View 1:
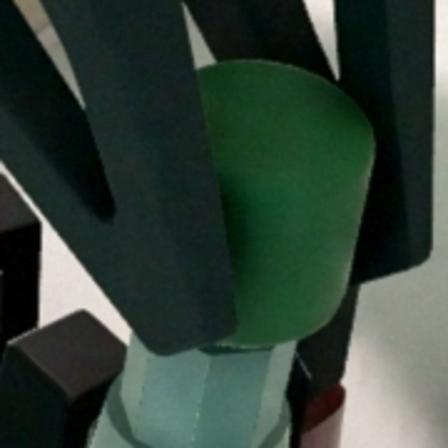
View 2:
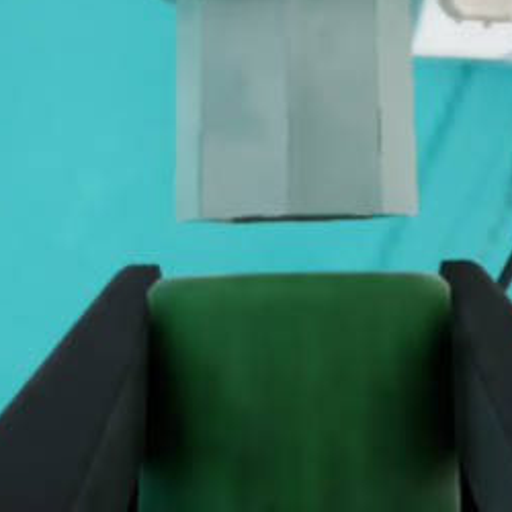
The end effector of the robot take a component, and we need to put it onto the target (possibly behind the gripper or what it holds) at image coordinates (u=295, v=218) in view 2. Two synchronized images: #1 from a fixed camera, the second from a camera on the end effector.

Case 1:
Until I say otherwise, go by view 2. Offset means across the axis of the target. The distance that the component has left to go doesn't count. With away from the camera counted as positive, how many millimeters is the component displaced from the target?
1.9 mm

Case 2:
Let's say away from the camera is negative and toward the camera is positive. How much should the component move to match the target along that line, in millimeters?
+1.9 mm

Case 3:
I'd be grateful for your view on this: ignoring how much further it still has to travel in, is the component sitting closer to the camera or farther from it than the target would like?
farther

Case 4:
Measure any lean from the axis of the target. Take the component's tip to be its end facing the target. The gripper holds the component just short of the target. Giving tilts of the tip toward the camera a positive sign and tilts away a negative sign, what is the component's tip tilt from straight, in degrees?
-2°

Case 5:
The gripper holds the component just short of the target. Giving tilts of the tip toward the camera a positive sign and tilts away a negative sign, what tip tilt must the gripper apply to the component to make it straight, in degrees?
+2°
